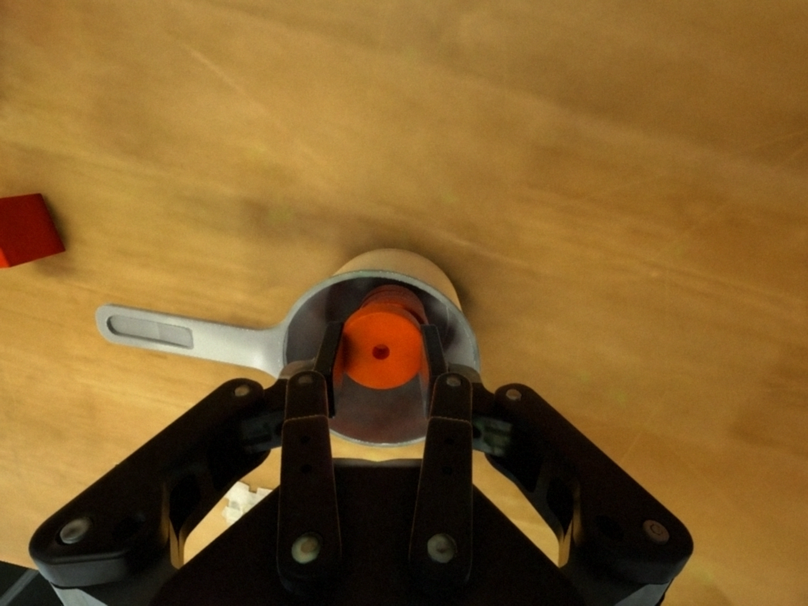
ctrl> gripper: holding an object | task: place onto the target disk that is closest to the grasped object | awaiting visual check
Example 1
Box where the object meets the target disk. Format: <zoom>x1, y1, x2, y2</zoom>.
<zoom>320, 230, 510, 420</zoom>
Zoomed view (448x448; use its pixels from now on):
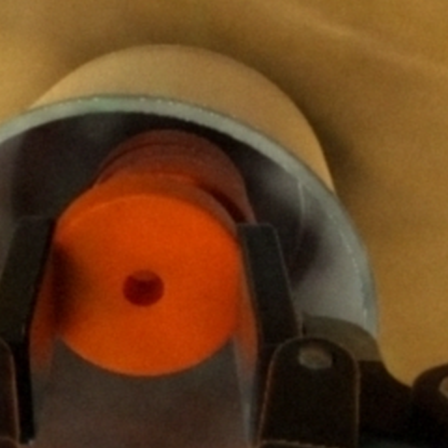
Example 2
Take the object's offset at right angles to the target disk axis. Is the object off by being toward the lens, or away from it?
Toward the lens, 5.5 mm.
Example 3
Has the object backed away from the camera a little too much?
No
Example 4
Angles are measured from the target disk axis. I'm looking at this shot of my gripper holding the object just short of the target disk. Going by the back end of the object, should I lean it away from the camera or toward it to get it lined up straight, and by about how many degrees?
Away from the camera, 2°
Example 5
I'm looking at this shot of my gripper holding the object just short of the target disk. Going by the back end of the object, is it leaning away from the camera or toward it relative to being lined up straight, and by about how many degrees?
Toward the camera, 2°
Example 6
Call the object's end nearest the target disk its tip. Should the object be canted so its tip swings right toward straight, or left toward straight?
Right
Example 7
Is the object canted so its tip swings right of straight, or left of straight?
Left
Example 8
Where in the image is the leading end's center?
(146, 263)
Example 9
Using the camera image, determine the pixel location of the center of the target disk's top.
(166, 256)
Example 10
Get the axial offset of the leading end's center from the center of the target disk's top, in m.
0.0150
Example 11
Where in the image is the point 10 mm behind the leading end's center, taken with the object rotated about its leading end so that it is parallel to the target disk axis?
(138, 290)
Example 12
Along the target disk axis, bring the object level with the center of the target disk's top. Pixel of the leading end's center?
(156, 229)
